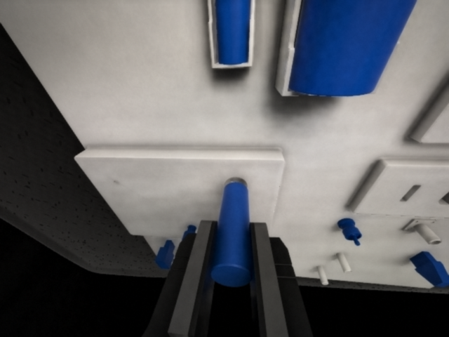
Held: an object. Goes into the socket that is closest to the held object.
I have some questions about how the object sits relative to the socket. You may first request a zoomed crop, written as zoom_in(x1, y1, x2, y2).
zoom_in(130, 100, 330, 300)
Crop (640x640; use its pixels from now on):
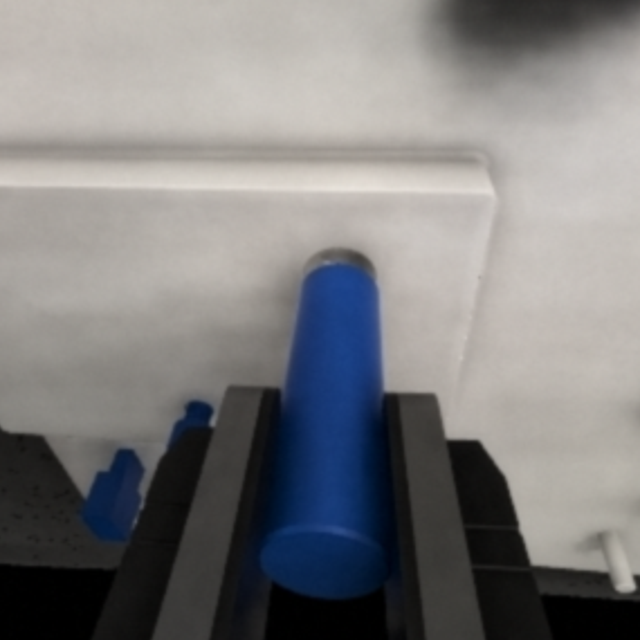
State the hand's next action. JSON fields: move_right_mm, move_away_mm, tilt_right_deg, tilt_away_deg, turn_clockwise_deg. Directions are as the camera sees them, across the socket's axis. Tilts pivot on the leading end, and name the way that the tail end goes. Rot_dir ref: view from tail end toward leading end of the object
{"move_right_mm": -0.3, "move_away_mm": 8.7, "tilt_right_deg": 0, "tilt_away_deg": 7, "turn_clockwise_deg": 0}
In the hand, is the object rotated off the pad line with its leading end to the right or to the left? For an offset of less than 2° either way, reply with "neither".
neither
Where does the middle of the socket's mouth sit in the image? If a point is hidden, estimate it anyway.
(339, 276)
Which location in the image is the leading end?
(339, 294)
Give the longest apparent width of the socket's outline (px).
73 px
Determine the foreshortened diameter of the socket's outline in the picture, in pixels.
53 px
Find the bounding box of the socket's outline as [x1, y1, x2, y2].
[302, 249, 375, 302]
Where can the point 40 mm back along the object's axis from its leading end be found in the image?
(327, 490)
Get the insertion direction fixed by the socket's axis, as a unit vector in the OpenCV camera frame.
[0.10, -0.61, 0.79]
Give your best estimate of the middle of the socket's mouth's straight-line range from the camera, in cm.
11.7 cm
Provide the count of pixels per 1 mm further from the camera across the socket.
3.2
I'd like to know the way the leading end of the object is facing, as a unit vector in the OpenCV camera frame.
[0.10, -0.51, 0.86]
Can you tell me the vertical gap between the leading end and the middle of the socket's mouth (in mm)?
14 mm
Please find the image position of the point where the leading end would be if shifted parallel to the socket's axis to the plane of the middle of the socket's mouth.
(342, 247)
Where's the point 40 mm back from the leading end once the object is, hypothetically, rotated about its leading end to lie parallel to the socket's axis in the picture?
(327, 509)
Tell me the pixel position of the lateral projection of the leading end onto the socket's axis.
(336, 324)
